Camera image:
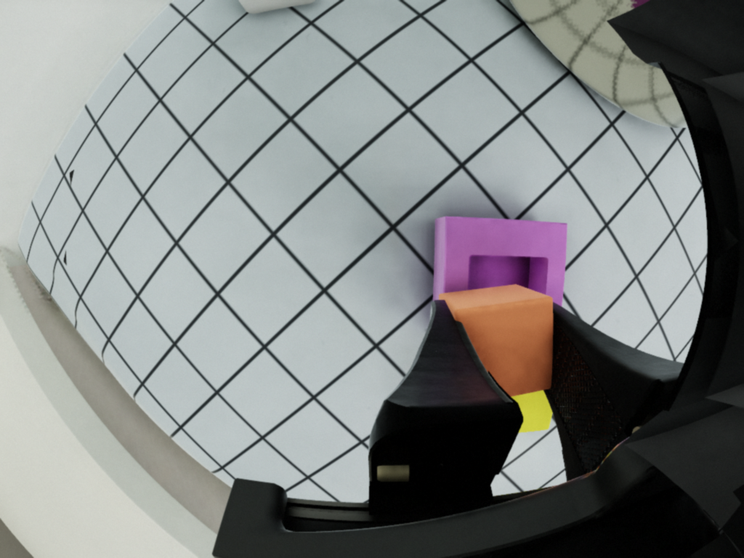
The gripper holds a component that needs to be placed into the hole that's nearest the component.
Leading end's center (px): (481, 327)
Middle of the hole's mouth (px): (508, 297)
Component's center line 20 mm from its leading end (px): (495, 341)
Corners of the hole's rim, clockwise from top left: (469, 254), (548, 257), (541, 336), (464, 338)
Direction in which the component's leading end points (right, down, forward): [0.03, -0.11, 0.99]
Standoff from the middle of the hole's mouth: 1.0 mm
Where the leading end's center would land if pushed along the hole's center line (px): (480, 327)
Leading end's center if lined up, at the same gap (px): (508, 298)

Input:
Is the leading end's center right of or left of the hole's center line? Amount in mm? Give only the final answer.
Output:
11.5 mm left

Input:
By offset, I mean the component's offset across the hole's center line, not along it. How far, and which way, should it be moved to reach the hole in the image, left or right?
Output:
11.5 mm right

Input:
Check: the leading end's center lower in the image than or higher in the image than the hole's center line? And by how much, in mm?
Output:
12.6 mm lower

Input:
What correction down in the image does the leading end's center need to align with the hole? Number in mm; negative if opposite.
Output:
-12.6

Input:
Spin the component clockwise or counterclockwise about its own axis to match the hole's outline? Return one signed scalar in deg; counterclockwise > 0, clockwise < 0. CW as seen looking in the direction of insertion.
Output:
-7

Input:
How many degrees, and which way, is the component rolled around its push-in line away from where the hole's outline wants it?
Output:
7° counterclockwise.

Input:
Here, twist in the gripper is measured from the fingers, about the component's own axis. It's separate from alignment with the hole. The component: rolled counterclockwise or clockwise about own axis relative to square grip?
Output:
Counterclockwise
